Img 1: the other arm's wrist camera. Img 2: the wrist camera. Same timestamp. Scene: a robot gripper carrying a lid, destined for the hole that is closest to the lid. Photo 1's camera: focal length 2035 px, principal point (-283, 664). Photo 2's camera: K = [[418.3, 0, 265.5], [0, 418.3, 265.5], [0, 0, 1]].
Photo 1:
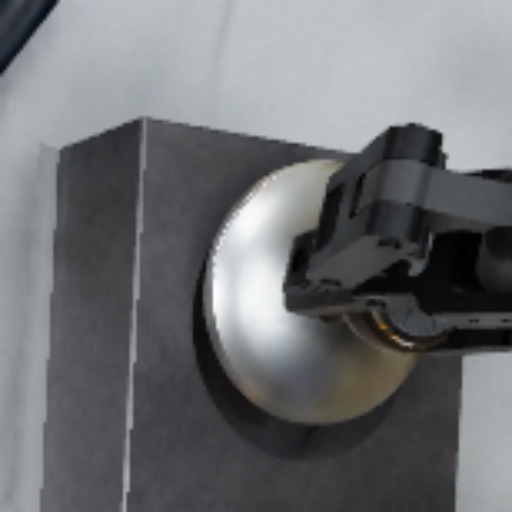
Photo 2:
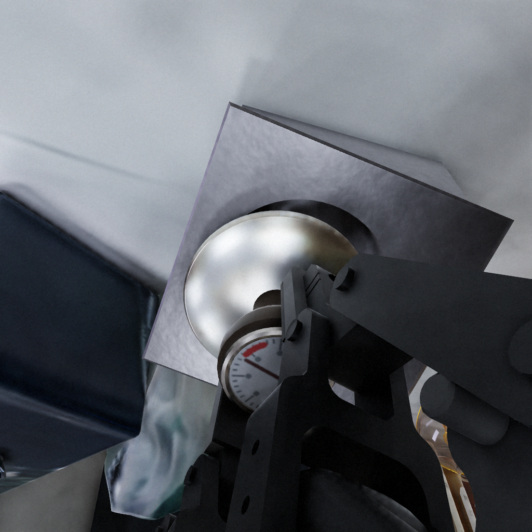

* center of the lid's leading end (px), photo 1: (318, 294)
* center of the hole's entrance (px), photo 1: (304, 327)
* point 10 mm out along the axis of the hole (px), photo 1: (327, 323)
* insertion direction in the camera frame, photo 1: [-0.38, -0.03, 0.92]
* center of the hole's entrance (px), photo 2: (297, 291)
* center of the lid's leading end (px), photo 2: (276, 299)
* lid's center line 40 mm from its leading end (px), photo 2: (277, 361)
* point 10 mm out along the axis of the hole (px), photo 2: (298, 300)
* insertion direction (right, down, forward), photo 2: [0.06, -0.30, 0.95]
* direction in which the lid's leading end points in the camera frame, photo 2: [0.02, -0.40, 0.91]
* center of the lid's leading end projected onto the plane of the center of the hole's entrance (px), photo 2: (277, 291)
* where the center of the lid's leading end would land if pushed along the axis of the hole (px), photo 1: (296, 298)
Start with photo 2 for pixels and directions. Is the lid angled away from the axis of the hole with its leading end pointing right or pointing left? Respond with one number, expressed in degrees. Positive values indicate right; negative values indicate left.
-3
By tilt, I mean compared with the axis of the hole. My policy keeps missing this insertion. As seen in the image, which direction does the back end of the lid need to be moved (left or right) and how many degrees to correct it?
Left, 3 degrees
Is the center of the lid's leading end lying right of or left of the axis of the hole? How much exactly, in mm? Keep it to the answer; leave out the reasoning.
left, 8.5 mm
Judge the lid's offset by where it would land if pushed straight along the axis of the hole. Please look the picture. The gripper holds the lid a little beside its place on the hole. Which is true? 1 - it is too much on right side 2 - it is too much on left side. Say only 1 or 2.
2
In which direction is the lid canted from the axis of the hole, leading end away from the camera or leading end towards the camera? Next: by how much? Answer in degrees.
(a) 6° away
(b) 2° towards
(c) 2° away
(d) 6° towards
d
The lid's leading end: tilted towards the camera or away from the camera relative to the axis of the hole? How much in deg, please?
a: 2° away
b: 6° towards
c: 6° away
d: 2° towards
b
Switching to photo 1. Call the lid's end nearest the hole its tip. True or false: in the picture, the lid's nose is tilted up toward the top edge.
True
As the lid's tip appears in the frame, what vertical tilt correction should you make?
Tip tilted down
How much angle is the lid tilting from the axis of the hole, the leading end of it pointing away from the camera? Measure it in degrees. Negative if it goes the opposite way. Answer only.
6
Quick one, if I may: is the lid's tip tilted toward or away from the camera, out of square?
Away
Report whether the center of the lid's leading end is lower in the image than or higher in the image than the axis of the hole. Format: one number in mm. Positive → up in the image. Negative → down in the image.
8.5
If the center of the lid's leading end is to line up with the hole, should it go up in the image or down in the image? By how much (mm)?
down, 8.5 mm
